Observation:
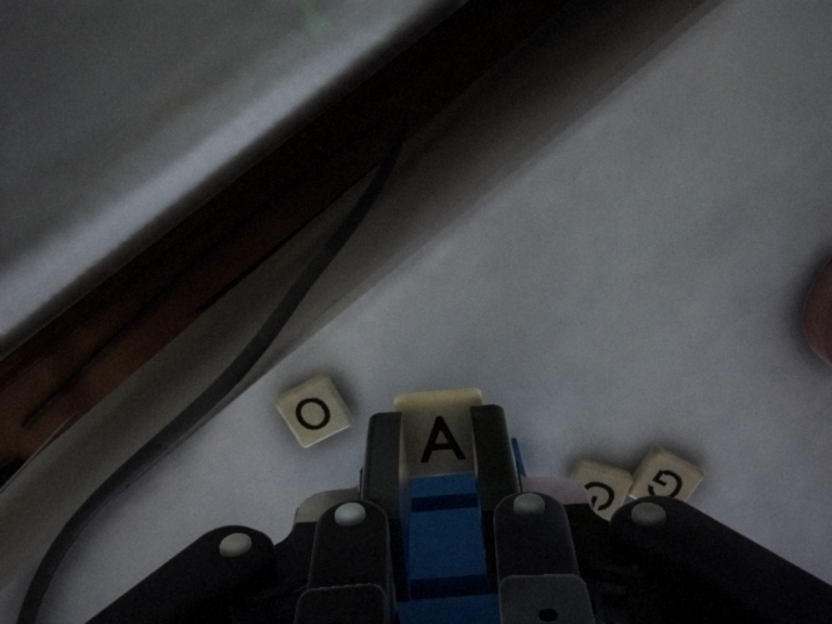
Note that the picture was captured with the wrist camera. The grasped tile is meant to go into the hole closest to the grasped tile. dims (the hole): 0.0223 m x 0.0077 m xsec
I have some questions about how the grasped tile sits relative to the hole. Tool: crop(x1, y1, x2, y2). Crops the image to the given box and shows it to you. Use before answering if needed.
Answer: crop(320, 264, 680, 624)
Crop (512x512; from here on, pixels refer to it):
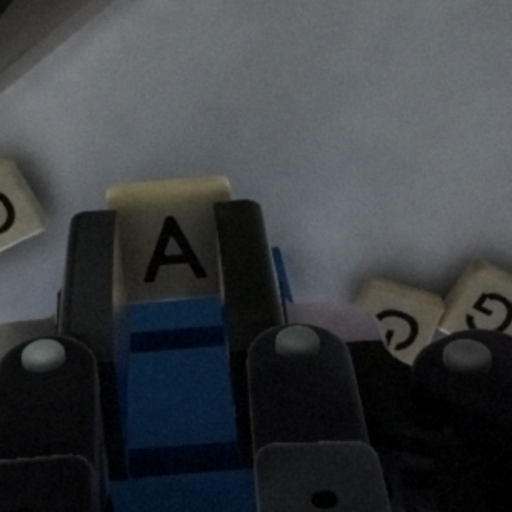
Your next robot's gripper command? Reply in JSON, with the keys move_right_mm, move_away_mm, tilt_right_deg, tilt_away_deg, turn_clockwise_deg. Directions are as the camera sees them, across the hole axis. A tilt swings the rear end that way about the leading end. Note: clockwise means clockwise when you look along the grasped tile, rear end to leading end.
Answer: {"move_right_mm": -0.2, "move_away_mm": 3.9, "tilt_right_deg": 0, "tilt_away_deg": 0, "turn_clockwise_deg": 1}
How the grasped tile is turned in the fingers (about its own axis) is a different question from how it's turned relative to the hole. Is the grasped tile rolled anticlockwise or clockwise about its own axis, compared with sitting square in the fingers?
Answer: Anticlockwise
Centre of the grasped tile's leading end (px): [177, 295]
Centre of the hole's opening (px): [191, 458]
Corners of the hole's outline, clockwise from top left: [126, 449], [254, 439], [258, 468], [126, 478]
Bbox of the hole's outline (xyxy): [126, 439, 258, 478]
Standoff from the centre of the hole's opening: 33.6 mm
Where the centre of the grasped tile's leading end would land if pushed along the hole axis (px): [194, 473]
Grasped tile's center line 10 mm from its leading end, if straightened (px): [171, 238]
